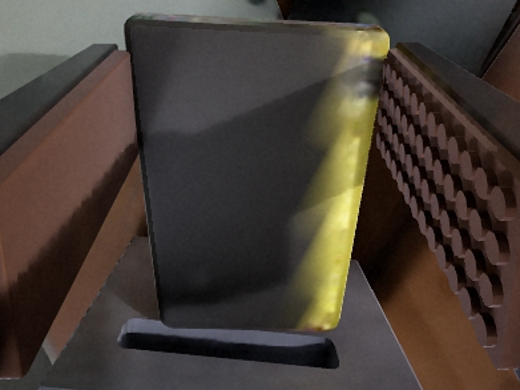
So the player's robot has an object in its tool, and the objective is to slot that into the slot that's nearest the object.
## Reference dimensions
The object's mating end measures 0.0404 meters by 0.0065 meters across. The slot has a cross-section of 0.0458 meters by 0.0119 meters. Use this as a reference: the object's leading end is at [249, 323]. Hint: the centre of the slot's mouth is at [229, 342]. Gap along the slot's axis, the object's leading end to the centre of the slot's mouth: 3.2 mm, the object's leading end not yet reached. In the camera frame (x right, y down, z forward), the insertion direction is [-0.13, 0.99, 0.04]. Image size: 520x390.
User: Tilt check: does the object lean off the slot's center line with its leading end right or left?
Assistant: Right
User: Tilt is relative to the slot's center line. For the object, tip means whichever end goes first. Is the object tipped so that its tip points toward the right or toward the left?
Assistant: Its tip points toward the right.
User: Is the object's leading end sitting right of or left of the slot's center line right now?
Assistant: Right
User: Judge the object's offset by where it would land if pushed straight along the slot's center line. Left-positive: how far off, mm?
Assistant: -3.7 mm
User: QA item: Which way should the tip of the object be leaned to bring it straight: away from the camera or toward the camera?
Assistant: The tip should be leaned 15° toward the camera.
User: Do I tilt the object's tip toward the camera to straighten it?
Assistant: Yes.
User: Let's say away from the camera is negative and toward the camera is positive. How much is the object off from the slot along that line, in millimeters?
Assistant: -2.7 mm
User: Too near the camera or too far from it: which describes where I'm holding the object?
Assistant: Too far from it.
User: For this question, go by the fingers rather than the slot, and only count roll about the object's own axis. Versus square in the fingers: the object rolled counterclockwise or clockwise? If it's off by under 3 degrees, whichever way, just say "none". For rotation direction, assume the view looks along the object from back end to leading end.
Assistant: none
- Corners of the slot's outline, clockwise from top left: [127, 317], [332, 338], [342, 370], [113, 347]
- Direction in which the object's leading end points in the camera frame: [-0.04, 0.96, 0.29]
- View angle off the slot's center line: 61 degrees
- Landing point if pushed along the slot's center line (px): [247, 337]
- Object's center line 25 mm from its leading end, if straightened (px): [264, 209]
